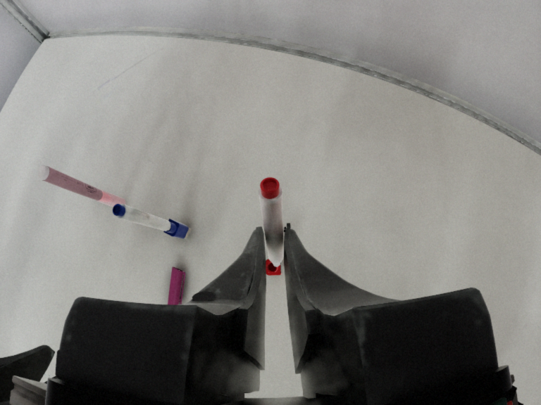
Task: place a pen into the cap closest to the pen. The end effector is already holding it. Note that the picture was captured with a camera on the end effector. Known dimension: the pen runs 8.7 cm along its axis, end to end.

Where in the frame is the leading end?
(276, 265)
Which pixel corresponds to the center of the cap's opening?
(271, 267)
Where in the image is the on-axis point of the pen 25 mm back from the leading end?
(275, 250)
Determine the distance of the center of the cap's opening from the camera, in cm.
21.5 cm
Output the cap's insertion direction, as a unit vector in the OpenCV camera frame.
[0.10, 0.21, 0.97]
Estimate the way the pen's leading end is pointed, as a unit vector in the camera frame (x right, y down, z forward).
[0.05, 0.56, 0.83]
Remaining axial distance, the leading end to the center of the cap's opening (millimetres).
Unclear from nearly end-on: roughly 22 to 44 mm. A side view would settle it.
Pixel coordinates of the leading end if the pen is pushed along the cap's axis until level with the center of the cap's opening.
(279, 265)
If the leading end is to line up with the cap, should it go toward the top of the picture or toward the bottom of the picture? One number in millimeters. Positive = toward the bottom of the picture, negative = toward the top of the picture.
1.7
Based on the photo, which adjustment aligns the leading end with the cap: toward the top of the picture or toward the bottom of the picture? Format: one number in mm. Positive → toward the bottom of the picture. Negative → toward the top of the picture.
1.7
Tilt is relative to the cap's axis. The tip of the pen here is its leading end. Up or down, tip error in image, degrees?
Down 22°
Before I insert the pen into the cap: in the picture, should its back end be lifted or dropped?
Dropped
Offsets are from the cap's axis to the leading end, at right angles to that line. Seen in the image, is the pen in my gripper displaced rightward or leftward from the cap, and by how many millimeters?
Rightward, 6.4 mm
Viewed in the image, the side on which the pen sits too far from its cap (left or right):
Right
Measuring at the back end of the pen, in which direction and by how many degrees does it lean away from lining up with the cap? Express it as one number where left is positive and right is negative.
-2°
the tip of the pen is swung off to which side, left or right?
left
